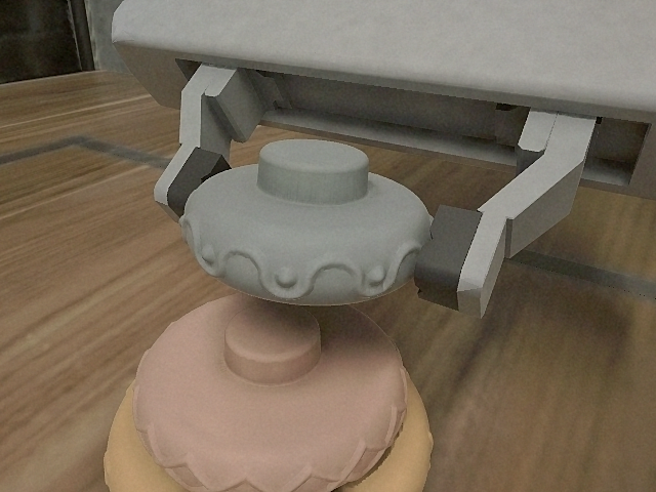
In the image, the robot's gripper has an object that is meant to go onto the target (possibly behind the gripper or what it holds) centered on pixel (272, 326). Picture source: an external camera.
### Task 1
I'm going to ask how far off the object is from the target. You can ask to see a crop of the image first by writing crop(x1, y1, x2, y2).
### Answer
crop(150, 0, 500, 350)
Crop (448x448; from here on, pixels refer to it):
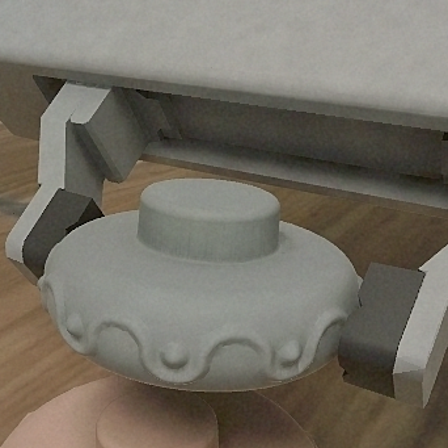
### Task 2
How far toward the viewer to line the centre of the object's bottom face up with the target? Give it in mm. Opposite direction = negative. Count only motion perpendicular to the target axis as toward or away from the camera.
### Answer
2.3
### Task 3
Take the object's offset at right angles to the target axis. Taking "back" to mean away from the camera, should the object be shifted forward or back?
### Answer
forward
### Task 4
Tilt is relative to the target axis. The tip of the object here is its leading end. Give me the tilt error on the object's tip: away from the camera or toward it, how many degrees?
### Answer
Toward the camera, 4°
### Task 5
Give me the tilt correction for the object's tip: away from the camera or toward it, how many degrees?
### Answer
Away from the camera, 4°
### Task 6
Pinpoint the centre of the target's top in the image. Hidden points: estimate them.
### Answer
[157, 418]
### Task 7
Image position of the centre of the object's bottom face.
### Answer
[202, 325]
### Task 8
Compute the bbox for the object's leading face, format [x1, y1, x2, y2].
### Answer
[60, 274, 339, 399]
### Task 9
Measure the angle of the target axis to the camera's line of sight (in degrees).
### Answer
53
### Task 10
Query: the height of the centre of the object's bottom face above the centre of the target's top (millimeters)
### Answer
21.2
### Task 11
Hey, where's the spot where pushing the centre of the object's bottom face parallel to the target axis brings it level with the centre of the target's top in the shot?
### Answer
[200, 410]
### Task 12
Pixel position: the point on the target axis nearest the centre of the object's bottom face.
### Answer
[155, 331]
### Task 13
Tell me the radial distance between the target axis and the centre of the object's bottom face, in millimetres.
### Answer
9.6
